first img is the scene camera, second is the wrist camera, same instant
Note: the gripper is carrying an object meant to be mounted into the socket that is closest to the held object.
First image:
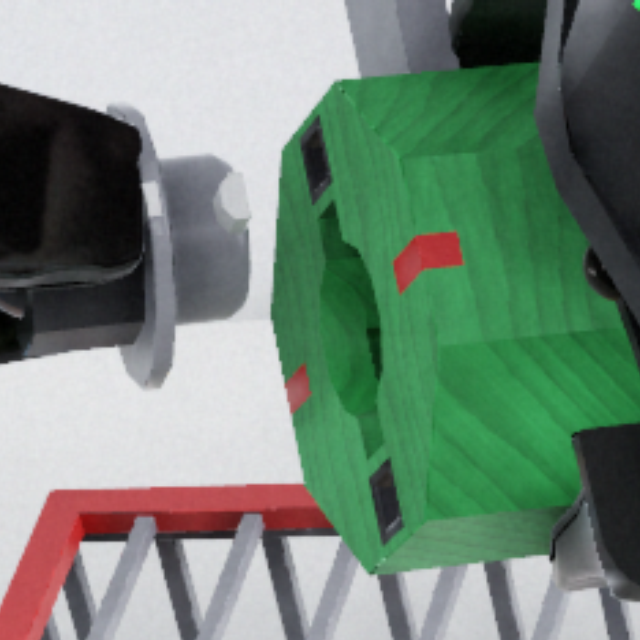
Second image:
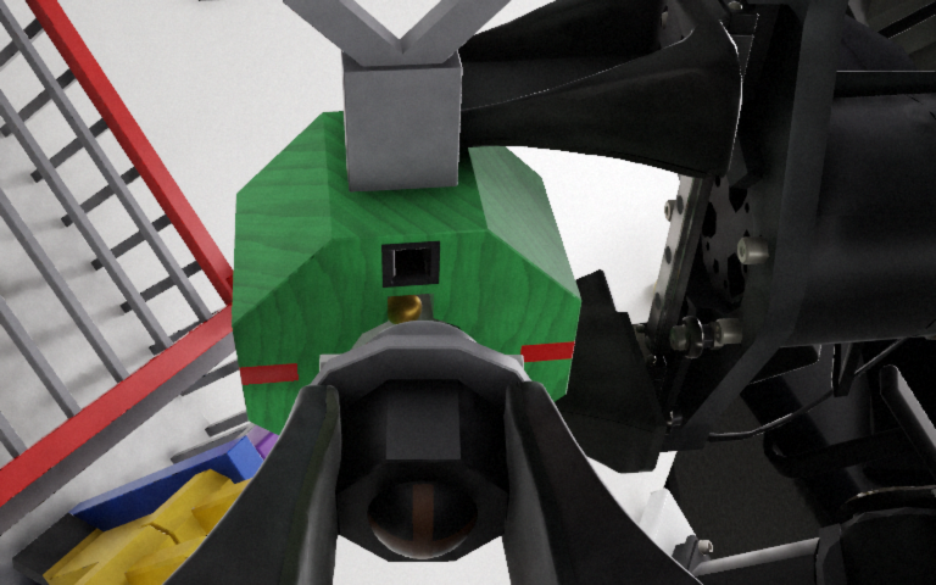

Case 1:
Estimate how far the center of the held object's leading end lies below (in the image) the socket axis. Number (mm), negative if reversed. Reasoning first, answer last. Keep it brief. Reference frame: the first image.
Leading end at [234, 235], socket at [351, 328]
Gap along the axis ≈ 14.7 mm
Pushed straight in, it lands at [330, 225]
Its miss has a component of 105.0 px toward the top of the picture
Scale that way ≈ 6.97 px/mm
Offset = 105.0 / 6.97 = 15.1 mm
So: -15.1
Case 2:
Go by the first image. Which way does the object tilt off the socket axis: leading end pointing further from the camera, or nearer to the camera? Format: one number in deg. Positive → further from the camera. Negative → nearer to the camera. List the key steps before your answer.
If it were straight, the object would be seen about 72° from end-on
It's seen about 78° from end-on
Its back end leans 78 - 72 = 6° further from the camera, so its leading end points nearer to the camera
So: -6
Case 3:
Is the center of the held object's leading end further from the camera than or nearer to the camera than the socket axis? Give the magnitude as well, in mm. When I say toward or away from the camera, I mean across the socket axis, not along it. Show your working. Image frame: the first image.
The first image: leading end at [234, 235], socket at [351, 328]
The second image: leading end at [421, 363], socket at [411, 362]
Let g be the gap along the axis, d the offset away from the first image's camera, and s the offset downward in the first image
s ≈ -15.1 mm
In the first image it looks 15.2 mm out along the axis: 0.94 g + 0.33 d = 15.2
In the second image it looks 1.8 mm across the axis (right is positive): -0.92 d - 0.39 s = 1.8
Solving: g = 14.6 mm, d = 4.4 mm
So: 4.4 mm further
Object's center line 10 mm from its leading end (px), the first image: [165, 242]
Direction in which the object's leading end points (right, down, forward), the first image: [0.98, -0.12, 0.18]
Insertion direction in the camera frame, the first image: [0.95, -0.11, 0.29]
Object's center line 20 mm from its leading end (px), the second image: [422, 452]
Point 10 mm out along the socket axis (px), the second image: [416, 400]
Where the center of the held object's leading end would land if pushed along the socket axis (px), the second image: [413, 305]
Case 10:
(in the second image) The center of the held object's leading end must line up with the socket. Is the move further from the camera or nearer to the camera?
Further
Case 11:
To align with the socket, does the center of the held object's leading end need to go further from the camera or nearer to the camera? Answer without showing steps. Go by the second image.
Further
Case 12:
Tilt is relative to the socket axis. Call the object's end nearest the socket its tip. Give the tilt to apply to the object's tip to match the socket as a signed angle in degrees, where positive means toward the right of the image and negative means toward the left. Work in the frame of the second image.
-6°
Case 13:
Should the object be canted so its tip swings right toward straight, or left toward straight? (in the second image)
Left
